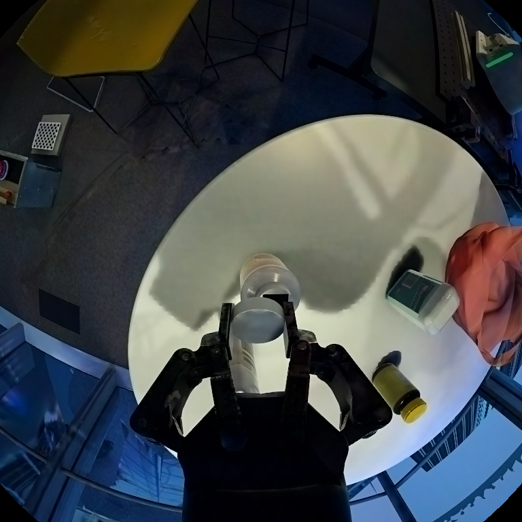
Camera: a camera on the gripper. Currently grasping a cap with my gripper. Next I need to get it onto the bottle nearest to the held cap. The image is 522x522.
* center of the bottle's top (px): [275, 306]
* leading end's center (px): [257, 315]
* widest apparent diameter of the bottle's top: 38 px
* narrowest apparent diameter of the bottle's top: 34 px
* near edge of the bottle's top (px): [270, 288]
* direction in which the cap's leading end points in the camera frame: [-0.04, -0.57, 0.82]
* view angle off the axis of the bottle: 24.7 degrees
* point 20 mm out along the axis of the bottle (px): [279, 316]
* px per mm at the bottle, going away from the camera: 1.1
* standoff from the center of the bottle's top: 15.3 mm
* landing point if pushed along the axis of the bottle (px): [255, 307]
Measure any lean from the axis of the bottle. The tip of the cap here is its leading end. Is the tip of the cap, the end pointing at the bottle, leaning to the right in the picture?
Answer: Yes
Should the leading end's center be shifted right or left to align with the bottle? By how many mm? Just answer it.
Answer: 15.5 mm right
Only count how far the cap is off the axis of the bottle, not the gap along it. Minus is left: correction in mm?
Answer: 15.5 mm
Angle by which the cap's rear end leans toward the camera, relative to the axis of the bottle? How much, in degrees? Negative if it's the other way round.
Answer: -21.6
